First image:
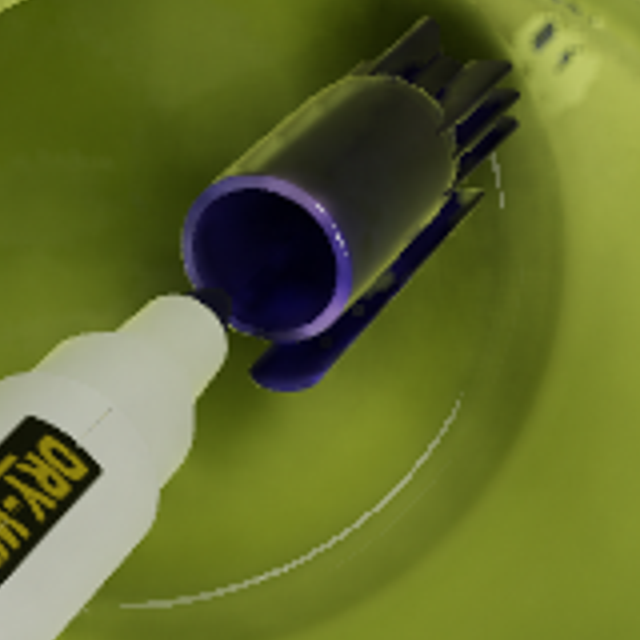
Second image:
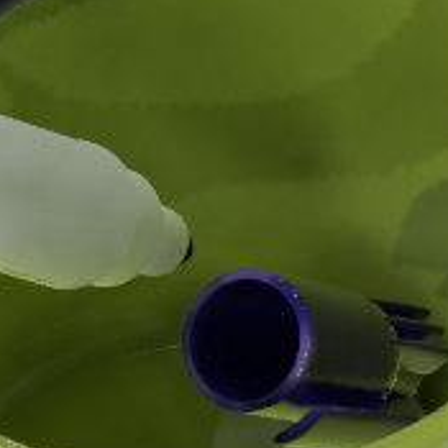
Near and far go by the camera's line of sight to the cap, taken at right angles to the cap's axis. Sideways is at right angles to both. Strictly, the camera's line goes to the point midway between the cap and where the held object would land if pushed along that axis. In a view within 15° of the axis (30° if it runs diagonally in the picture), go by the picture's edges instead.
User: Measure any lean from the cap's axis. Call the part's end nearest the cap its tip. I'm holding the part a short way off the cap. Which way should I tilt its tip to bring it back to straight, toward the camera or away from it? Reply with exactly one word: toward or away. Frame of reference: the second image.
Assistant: toward
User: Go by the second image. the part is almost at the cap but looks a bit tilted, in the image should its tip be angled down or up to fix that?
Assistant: its tip should be angled up.
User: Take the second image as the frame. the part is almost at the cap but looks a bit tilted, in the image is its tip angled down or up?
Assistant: its tip is angled down.
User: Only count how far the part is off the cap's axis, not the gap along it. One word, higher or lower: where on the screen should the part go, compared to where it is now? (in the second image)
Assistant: lower
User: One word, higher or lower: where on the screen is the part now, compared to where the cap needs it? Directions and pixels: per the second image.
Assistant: higher
